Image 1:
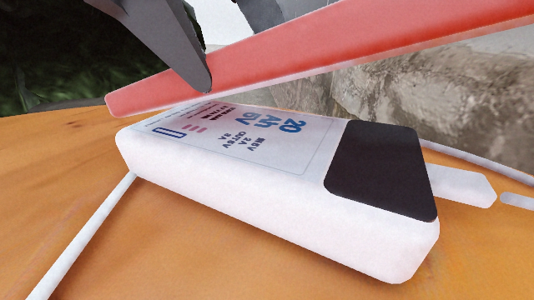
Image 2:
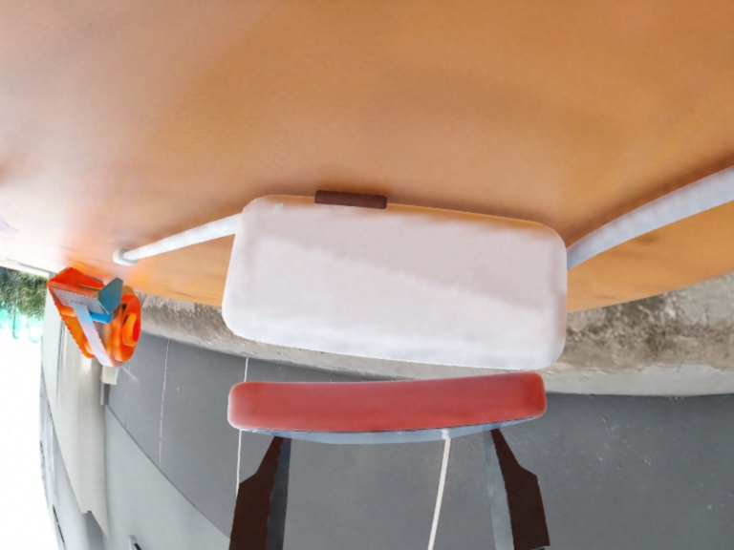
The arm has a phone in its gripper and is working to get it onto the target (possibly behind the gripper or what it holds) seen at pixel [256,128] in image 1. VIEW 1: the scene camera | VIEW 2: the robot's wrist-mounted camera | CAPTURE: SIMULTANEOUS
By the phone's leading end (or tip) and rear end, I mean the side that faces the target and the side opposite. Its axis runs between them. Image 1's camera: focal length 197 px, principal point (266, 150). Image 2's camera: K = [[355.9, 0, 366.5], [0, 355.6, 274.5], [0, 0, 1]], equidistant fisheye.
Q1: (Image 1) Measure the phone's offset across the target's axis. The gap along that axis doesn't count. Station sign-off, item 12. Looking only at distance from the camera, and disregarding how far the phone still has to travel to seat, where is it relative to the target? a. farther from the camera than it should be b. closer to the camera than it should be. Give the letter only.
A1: b
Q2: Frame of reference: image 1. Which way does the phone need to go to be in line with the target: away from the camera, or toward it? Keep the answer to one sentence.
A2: It needs to go away from the camera.
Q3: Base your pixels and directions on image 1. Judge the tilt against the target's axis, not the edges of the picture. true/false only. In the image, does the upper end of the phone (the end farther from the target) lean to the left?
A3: true
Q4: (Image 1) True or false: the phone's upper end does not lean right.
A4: true
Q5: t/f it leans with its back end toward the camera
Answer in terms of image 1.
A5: false
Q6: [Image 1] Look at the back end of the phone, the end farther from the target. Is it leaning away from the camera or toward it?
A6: Away
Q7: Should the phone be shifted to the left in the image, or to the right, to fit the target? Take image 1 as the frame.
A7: It should be shifted to the left.
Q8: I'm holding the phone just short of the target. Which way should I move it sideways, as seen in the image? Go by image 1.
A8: Left.
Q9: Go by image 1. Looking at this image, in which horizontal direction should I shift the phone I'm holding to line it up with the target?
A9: To the left.
